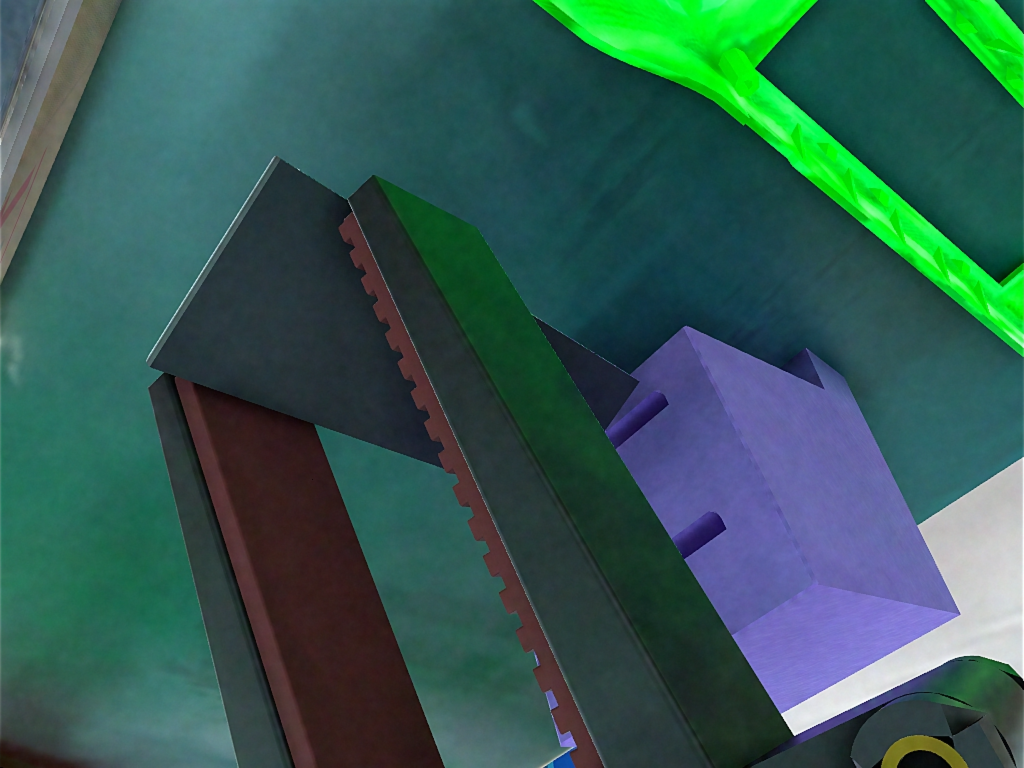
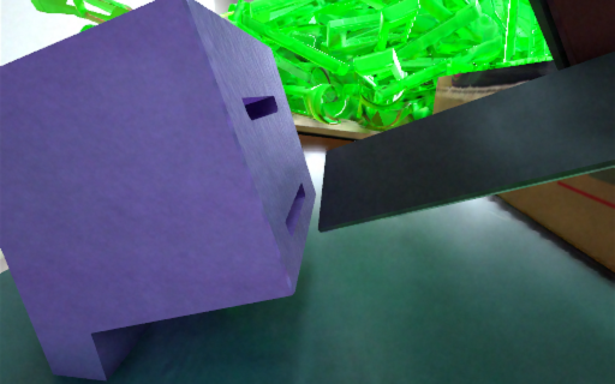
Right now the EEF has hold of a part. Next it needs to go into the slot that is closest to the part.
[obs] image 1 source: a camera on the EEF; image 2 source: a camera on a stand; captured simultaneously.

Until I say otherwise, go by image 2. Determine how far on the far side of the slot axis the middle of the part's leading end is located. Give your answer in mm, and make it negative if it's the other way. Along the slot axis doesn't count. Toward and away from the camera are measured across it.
-3.1

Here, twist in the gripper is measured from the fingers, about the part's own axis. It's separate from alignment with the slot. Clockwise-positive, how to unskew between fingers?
+23°

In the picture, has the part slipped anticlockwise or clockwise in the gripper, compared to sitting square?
anticlockwise

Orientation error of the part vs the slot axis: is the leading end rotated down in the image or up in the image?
down

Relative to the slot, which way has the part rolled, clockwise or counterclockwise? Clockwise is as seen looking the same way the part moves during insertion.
counterclockwise

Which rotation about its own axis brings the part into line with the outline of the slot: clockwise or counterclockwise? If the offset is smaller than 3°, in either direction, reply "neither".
clockwise

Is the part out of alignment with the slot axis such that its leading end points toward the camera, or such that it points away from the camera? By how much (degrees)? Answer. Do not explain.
away, 12°

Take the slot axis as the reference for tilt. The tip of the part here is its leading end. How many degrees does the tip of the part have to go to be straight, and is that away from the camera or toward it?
12°, toward the camera
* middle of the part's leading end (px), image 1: (590, 440)
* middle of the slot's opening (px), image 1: (609, 441)
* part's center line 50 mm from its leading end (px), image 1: (431, 365)
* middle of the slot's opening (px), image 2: (297, 205)
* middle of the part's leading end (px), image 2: (324, 188)
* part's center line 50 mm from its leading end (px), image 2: (537, 126)
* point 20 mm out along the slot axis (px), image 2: (364, 189)
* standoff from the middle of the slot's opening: 9.5 mm
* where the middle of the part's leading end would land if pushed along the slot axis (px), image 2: (292, 196)
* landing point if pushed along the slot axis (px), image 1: (621, 450)

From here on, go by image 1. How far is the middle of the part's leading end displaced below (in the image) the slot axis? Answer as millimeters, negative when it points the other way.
1.0

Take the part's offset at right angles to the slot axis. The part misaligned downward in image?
Yes

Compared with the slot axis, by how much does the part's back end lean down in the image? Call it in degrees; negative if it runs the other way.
-5

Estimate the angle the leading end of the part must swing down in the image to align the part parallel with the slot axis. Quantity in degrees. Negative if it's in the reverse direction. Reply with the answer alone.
-5
